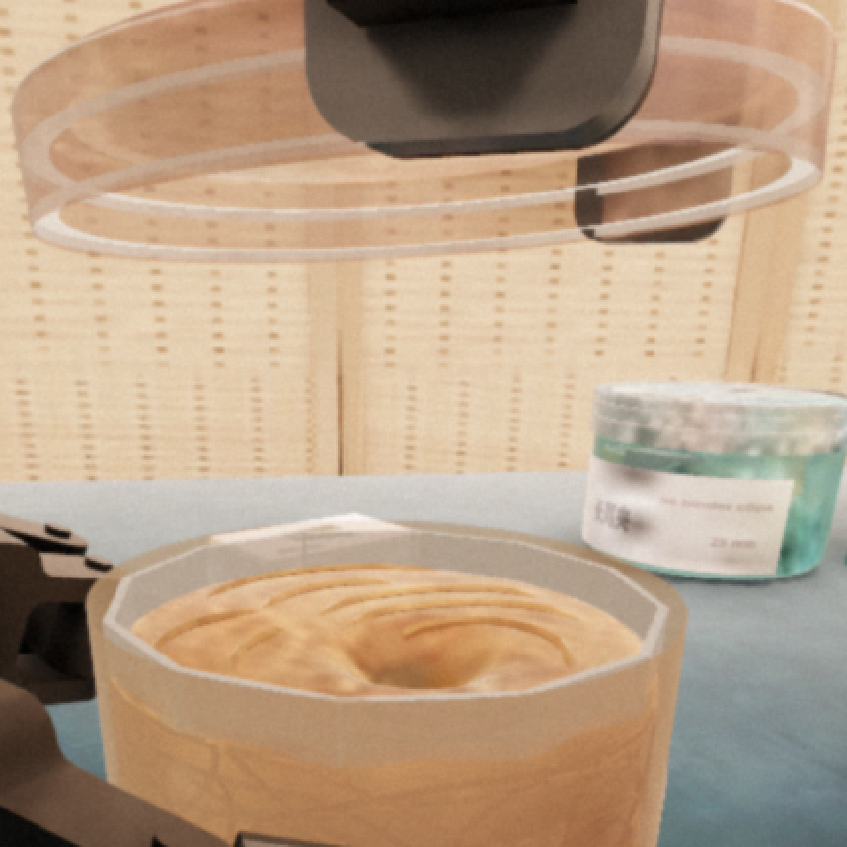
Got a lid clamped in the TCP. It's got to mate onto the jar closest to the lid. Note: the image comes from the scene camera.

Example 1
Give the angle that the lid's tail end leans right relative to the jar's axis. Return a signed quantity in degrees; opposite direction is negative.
-4
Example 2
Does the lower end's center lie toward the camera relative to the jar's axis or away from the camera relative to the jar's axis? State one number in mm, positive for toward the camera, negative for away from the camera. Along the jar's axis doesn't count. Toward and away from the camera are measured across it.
5.7
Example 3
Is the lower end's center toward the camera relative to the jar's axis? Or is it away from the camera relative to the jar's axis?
Toward
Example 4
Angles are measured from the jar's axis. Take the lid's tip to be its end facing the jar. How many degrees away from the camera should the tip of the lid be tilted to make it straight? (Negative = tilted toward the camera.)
2°
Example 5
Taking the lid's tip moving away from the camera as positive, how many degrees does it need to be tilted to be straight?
2°
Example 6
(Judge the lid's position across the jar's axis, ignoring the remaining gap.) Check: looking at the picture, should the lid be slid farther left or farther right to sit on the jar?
Farther left
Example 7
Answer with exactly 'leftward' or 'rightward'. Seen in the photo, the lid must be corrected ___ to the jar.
leftward
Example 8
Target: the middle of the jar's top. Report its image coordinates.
(386, 591)
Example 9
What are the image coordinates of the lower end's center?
(417, 224)
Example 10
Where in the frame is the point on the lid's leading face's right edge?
(790, 200)
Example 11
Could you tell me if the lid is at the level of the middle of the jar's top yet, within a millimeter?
No
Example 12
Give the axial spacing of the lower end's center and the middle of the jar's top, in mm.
47.0 mm
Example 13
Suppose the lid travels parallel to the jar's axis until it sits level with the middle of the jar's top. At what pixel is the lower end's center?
(406, 604)
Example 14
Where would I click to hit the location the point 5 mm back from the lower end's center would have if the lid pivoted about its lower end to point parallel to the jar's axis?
(418, 176)
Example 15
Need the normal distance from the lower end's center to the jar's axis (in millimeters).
6.4 mm
